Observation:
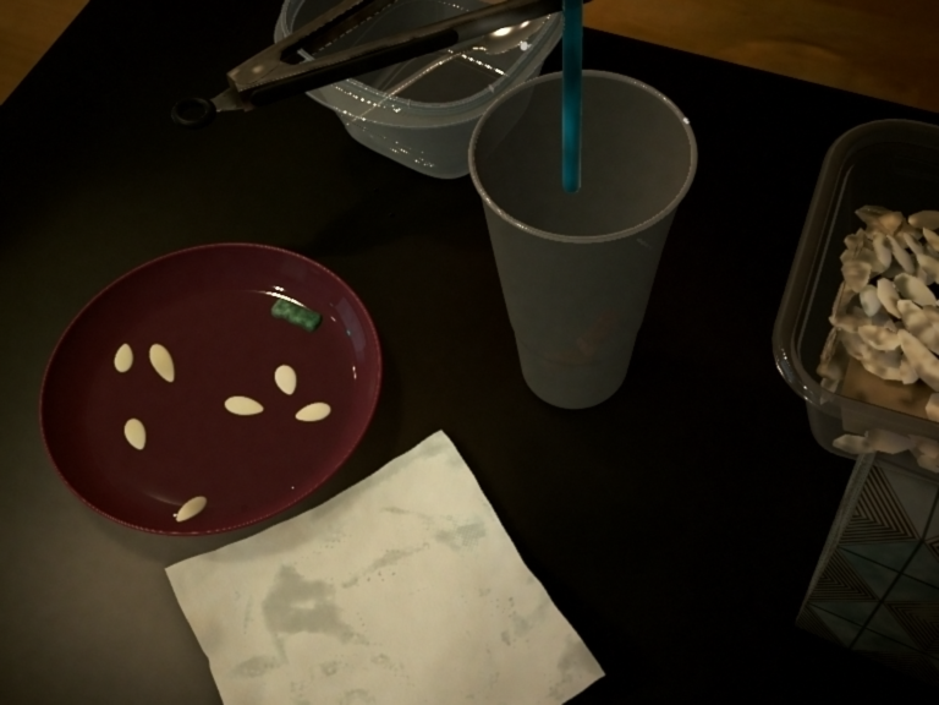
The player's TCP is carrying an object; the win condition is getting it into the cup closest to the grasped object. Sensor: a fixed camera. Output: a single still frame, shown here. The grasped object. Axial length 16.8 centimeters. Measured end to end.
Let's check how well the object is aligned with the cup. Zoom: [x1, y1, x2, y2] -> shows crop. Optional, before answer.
[410, 0, 850, 440]
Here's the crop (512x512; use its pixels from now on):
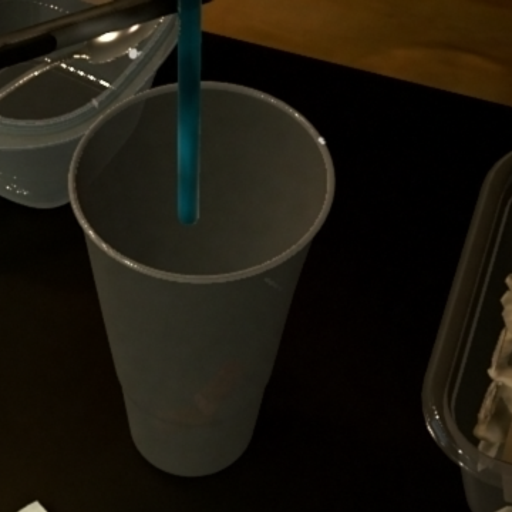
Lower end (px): (188, 218)
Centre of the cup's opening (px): (200, 175)
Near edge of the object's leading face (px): (188, 226)
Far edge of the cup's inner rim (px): (203, 84)
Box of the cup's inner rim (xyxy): [75, 85, 328, 275]
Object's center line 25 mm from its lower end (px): (188, 171)
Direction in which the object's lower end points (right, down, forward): [0.07, 0.55, 0.83]
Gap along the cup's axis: 0.4 mm
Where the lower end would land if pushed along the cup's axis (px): (188, 219)
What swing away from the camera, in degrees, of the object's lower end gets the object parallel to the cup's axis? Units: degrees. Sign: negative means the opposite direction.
+0.5
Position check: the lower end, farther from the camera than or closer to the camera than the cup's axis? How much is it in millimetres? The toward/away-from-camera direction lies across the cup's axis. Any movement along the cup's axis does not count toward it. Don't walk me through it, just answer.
21.5 mm closer
